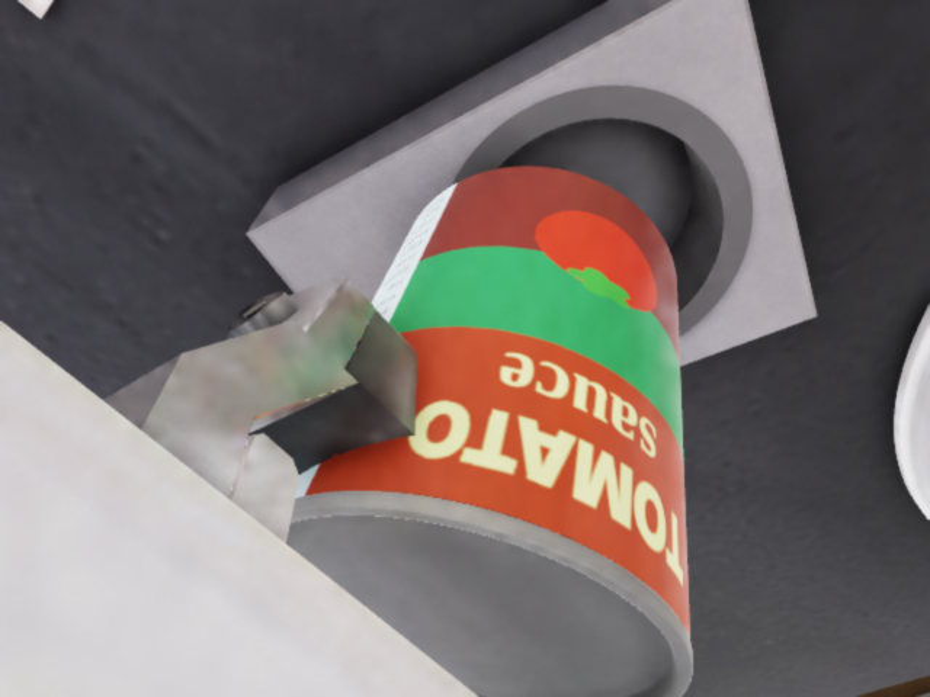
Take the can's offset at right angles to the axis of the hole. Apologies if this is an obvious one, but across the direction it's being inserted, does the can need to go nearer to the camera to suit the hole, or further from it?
further
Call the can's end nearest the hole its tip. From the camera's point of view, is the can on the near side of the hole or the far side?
The near side.
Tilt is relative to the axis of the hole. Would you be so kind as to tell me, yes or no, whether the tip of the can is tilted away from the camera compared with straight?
No
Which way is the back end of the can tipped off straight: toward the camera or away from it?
The back end is tipped away from the camera.
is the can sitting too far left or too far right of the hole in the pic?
too far left
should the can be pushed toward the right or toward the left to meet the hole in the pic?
toward the right
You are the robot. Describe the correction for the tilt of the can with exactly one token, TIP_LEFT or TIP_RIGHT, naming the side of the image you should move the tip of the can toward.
TIP_LEFT
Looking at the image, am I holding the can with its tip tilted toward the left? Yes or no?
No
